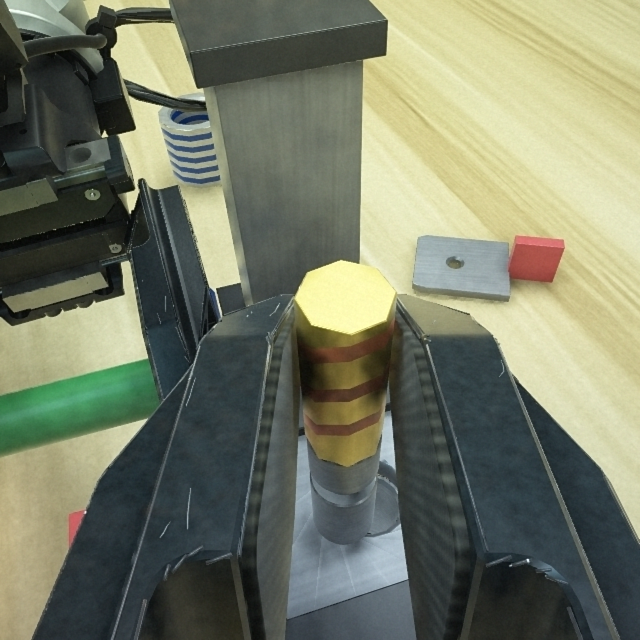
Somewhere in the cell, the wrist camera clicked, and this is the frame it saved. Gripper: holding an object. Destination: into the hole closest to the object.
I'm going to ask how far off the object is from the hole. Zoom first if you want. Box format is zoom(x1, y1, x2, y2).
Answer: zoom(210, 350, 490, 630)
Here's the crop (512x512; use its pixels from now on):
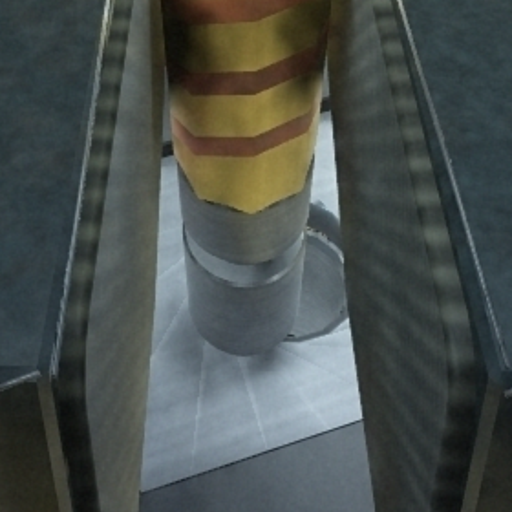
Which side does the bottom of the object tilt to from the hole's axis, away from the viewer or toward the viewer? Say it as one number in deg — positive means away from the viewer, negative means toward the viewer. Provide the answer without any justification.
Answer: 0.2
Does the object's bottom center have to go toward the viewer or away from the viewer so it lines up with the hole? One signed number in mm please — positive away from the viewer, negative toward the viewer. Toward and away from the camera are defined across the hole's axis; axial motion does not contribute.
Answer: 6.1
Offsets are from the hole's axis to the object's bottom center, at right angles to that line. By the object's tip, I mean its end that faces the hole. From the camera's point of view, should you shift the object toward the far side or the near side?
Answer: The far side
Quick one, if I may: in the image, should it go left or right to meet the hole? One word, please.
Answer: right
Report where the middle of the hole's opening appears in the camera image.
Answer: (288, 267)
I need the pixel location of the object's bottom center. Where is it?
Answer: (243, 311)
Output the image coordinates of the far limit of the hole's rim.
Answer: (288, 202)
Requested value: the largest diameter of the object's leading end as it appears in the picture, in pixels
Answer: 100 px
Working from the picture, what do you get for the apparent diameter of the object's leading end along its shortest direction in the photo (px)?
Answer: 96 px
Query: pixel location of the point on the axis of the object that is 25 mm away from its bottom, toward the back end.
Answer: (244, 202)
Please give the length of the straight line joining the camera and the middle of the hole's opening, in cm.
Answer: 13.0 cm
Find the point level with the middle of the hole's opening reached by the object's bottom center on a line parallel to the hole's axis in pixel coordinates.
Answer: (243, 317)
